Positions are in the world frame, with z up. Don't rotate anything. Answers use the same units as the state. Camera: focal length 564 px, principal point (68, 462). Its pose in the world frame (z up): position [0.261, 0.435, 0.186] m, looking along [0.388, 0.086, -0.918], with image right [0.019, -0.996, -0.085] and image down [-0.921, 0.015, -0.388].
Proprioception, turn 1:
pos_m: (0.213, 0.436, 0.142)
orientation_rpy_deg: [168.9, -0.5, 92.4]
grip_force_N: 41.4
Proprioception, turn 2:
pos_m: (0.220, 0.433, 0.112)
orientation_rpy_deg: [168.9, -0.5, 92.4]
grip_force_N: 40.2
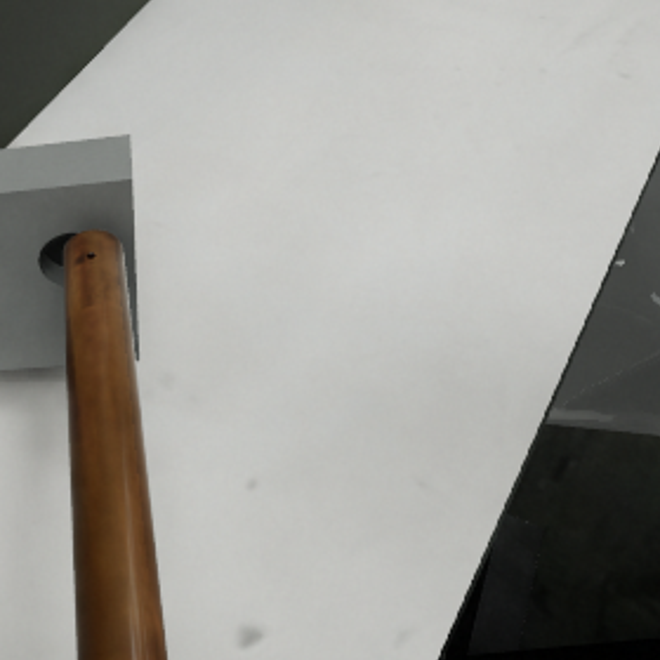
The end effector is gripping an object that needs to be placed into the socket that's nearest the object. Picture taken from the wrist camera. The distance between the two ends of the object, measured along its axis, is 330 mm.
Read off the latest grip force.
40.2 N
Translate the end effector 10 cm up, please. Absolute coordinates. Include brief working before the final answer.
Now at (0.220, 0.433, 0.112)
Move by (0.000, 0.000, 0.100)
x: 0.220 + 0.000 = 0.220
y: 0.433 + 0.000 = 0.433
z: 0.112 + 0.100 = 0.212
So: (0.220, 0.433, 0.212)
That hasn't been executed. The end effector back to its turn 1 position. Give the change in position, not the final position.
(-0.007, 0.003, 0.030)
